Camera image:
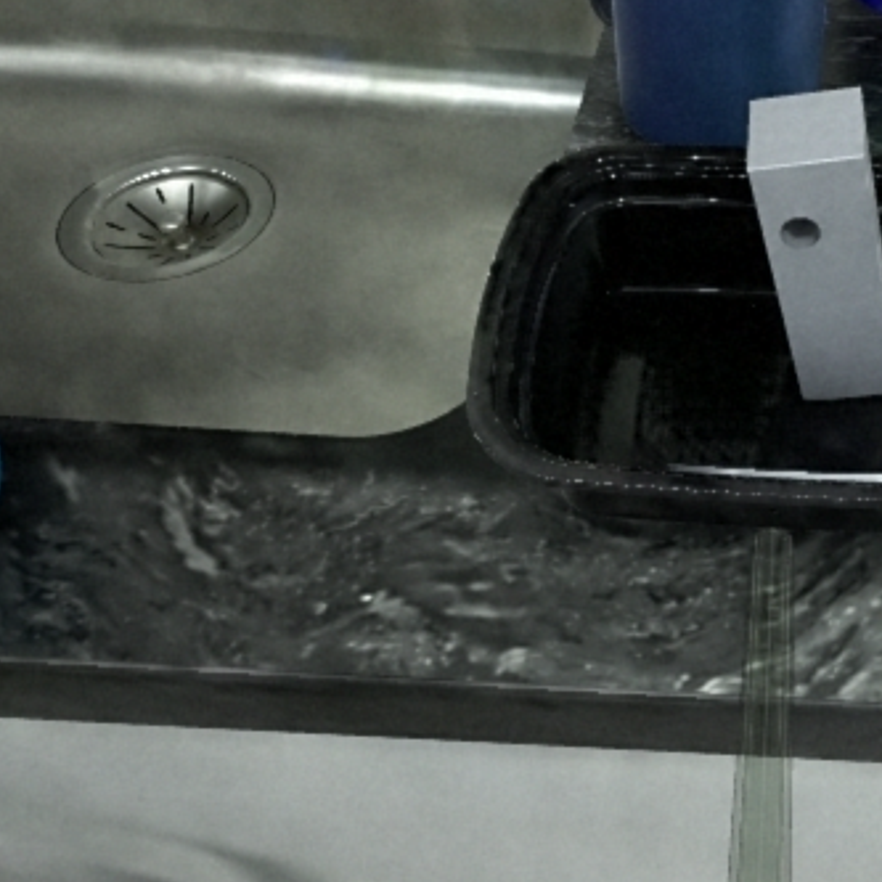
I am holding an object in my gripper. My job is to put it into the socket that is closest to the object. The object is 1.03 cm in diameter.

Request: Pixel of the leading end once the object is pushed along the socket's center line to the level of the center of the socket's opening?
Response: (778, 227)

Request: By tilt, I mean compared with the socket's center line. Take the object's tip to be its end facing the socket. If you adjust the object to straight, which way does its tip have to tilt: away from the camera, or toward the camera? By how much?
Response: Toward the camera, 19.4 degrees

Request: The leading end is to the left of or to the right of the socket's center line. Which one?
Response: Left

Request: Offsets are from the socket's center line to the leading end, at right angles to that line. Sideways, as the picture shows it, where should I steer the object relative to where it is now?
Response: Further right

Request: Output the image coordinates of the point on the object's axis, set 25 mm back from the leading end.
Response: (769, 616)

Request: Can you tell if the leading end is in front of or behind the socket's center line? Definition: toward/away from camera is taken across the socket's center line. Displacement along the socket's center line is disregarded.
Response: In front

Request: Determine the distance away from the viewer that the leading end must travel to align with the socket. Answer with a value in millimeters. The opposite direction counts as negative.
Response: 2.3

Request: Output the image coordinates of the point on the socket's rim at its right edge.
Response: (820, 233)

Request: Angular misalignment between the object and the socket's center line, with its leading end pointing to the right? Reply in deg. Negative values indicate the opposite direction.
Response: 0.5

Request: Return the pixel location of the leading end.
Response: (772, 544)

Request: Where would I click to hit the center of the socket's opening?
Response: (800, 233)
